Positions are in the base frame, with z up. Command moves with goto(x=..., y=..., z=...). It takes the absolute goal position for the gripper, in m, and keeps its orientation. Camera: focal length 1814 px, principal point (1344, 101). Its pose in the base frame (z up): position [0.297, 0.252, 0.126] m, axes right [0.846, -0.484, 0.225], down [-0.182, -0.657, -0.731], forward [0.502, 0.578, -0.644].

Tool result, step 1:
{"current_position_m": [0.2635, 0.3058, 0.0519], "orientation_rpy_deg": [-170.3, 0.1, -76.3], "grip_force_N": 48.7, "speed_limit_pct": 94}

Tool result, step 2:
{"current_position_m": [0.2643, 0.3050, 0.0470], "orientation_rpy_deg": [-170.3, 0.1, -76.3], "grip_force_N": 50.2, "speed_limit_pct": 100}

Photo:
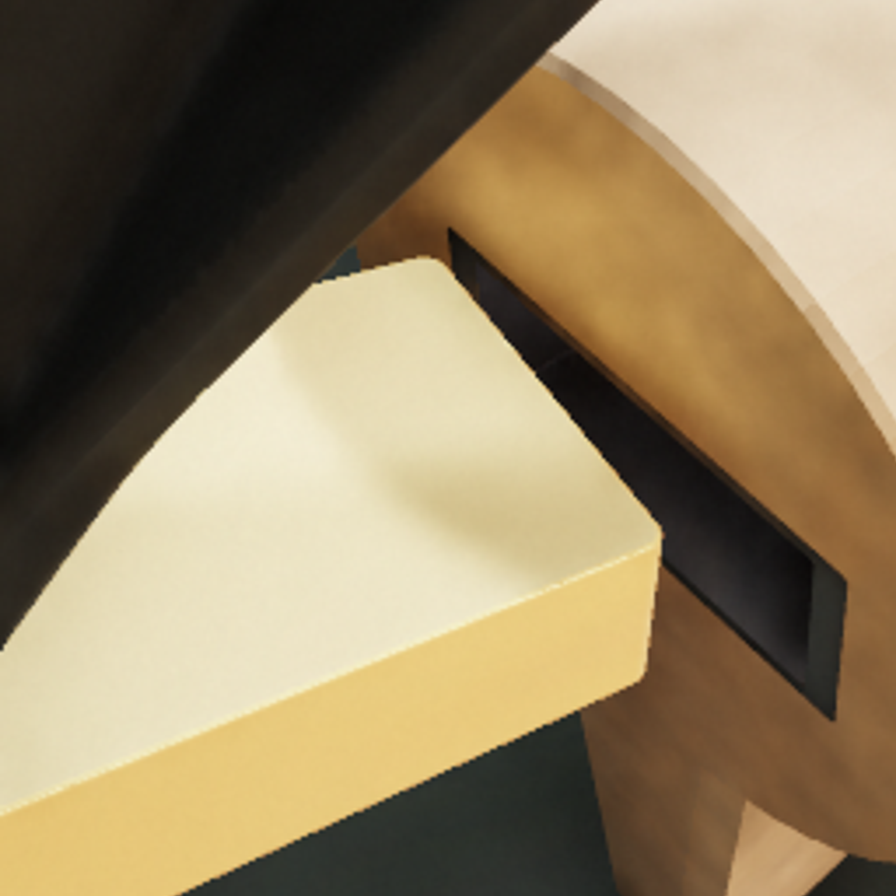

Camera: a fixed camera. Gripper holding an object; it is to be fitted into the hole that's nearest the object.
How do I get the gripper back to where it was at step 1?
goto(x=0.2635, y=0.3058, z=0.0519)
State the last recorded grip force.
50.2 N
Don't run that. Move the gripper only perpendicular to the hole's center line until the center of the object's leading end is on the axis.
goto(x=0.2651, y=0.3032, z=0.0432)
